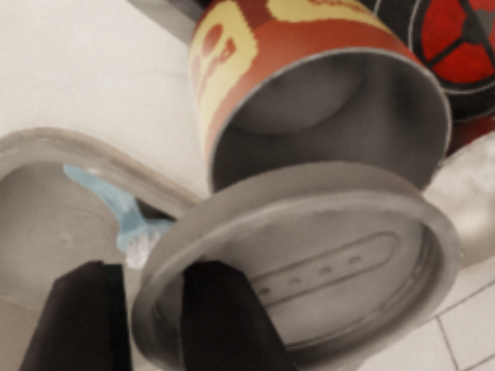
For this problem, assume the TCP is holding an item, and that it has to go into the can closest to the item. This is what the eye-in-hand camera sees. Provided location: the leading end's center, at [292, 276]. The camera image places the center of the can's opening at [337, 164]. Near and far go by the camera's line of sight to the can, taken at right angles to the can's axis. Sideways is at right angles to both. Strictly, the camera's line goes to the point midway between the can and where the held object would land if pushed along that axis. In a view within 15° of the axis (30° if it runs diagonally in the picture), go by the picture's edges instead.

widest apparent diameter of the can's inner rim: 246 px
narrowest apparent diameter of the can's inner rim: 177 px
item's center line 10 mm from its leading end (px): [304, 318]
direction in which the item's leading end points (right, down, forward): [-0.08, -0.75, 0.65]
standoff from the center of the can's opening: 29 mm
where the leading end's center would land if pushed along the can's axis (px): [264, 177]
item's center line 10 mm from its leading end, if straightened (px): [303, 318]

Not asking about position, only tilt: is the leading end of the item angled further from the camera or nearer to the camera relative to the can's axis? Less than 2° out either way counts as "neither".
neither

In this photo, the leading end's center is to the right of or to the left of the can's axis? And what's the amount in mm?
18 mm left

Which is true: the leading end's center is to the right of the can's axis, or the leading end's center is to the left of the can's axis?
left
